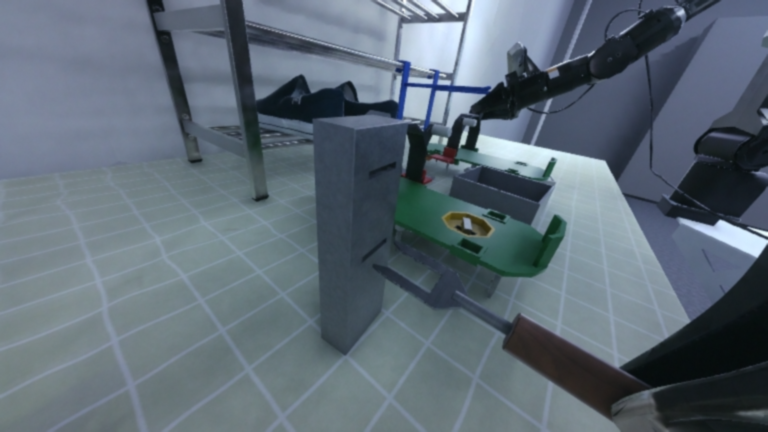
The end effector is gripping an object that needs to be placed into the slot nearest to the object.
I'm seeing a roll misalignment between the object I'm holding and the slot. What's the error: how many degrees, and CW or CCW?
21° CCW

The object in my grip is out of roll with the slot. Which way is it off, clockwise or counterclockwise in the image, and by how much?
Counterclockwise, by 21°.

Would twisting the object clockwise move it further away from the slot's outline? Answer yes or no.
No

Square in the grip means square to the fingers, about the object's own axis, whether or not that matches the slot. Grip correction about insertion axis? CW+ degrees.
+26°

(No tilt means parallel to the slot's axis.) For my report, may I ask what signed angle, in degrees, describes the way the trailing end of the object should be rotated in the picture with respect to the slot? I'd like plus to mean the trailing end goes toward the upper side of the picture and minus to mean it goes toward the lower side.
+5°

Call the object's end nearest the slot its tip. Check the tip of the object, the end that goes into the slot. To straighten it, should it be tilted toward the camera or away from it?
Toward the camera
